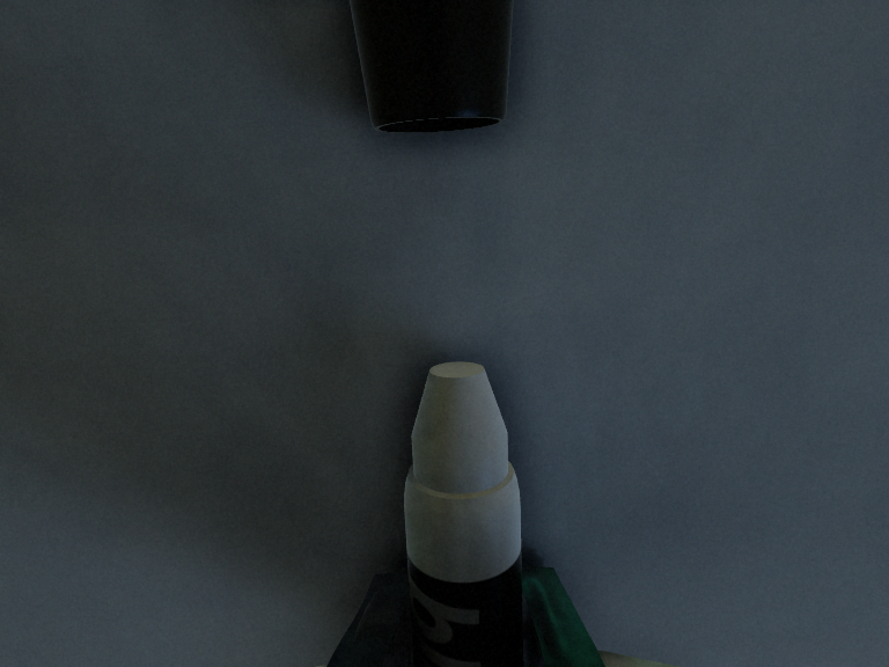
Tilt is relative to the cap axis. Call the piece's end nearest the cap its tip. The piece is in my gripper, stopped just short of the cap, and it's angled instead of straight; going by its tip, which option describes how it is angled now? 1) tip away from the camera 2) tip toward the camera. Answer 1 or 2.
1
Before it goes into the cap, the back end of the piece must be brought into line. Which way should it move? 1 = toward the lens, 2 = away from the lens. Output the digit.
2
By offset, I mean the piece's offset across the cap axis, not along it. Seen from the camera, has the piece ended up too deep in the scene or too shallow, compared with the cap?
Too deep
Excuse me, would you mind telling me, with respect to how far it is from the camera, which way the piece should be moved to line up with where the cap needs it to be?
Nearer the camera
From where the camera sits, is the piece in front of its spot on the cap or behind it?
behind
